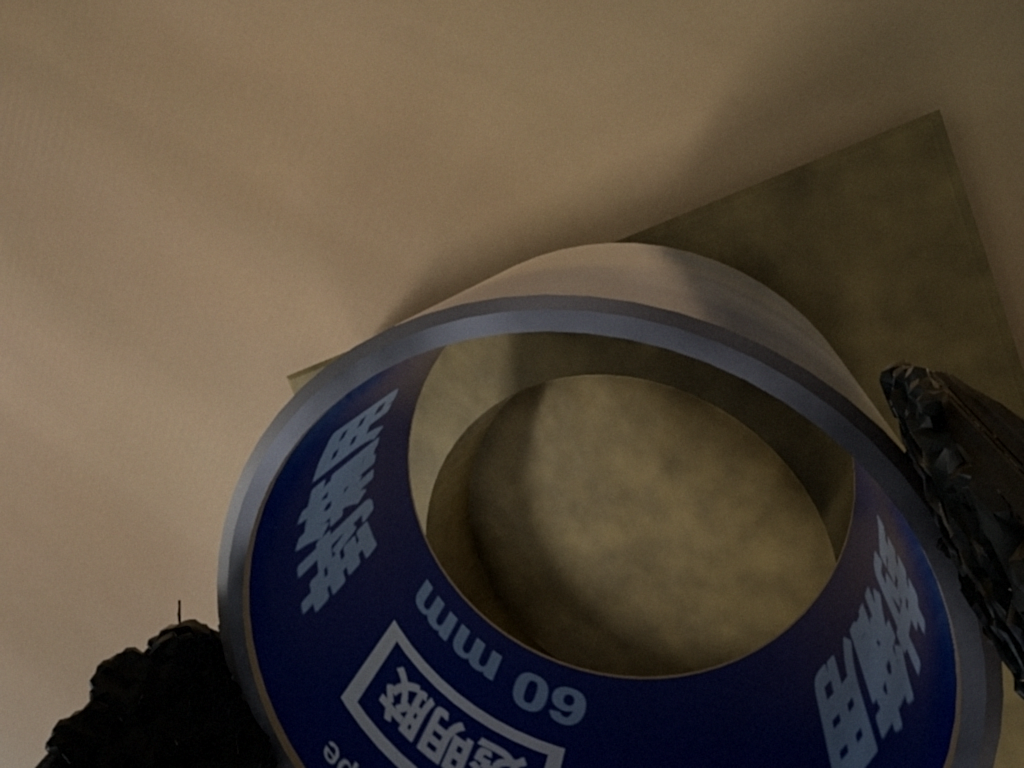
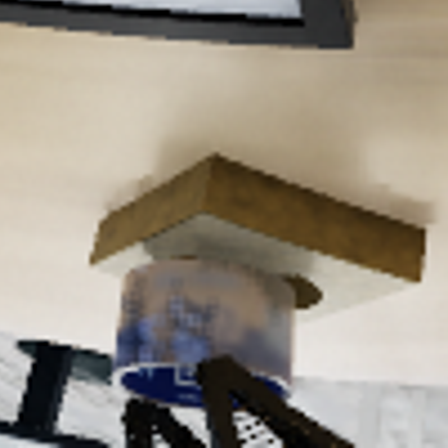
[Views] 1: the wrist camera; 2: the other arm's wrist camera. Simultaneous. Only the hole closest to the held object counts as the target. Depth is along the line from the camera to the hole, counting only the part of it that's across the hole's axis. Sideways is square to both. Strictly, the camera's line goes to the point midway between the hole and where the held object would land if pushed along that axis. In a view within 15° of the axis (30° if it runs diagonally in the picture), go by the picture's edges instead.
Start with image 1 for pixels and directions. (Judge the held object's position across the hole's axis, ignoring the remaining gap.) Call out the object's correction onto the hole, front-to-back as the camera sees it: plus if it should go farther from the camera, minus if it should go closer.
+25 mm
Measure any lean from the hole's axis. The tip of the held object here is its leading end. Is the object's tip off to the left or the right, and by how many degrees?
The left, 8°
